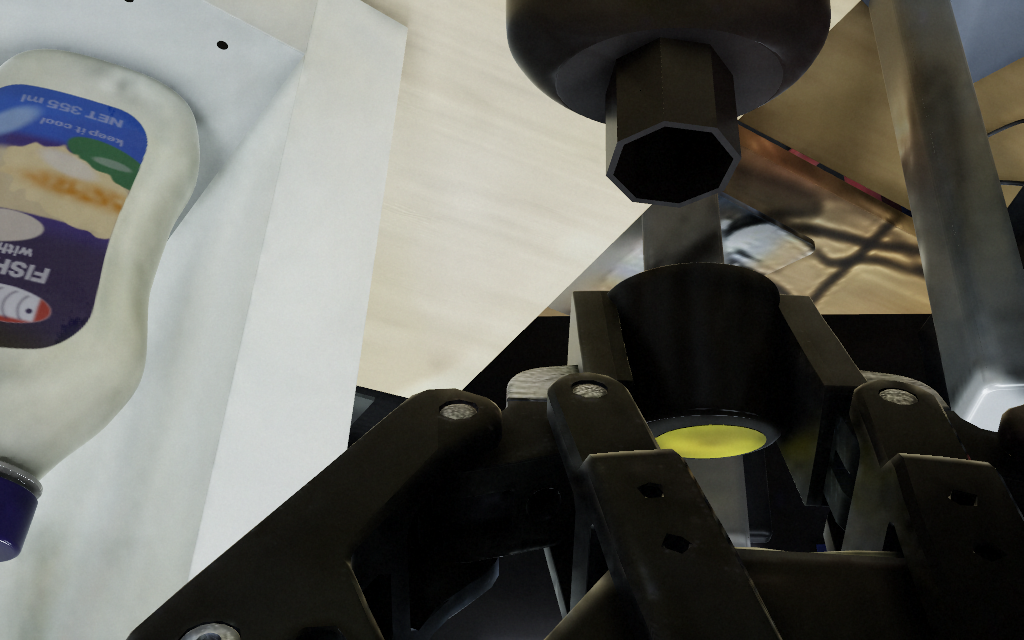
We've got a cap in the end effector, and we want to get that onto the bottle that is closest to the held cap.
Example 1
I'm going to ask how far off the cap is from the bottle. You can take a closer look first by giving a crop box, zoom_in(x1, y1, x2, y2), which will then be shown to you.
zoom_in(470, 70, 920, 520)
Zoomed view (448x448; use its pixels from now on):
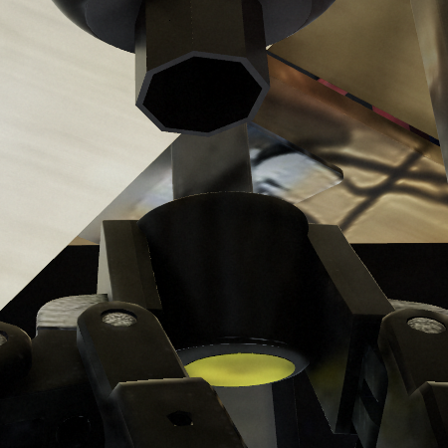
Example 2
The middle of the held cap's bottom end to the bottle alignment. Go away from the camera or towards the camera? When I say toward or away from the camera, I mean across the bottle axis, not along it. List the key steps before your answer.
Leading end at (218, 231), bottle at (201, 96)
Gap along the axis ≈ 29.2 mm
Pushed straight on, it lands at (211, 108)
Its miss has a component of 12.9 px away from the camera
Scale that way ≈ 3.24 px/mm
Offset = 12.9 / 3.24 = 4.0 mm
Answer: Towards
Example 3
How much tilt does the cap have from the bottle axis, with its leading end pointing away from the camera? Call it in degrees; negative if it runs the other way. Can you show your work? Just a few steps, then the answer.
If it were straight, the cap would be seen about 58° from end-on
It's seen about 65° from end-on
Its rear end leans 65 - 58 = 7° away from the camera, so its leading end points towards the camera
Answer: -7
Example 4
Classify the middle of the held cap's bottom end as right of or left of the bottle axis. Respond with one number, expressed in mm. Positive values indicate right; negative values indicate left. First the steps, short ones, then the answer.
Leading end at (218, 231), bottle at (201, 96)
Gap along the axis ≈ 29.2 mm
Pushed straight on, it lands at (211, 108)
Its miss has a component of 9.0 px right
Scale that way ≈ 5.09 px/mm
Offset = 9.0 / 5.09 = 1.8 mm
Answer: 1.8
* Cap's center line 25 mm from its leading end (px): (227, 360)
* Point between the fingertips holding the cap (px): (213, 270)
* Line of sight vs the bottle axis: 50°
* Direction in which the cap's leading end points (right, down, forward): [0.02, -0.91, 0.42]
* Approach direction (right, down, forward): [0.05, -0.86, 0.51]
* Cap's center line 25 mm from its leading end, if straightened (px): (225, 355)
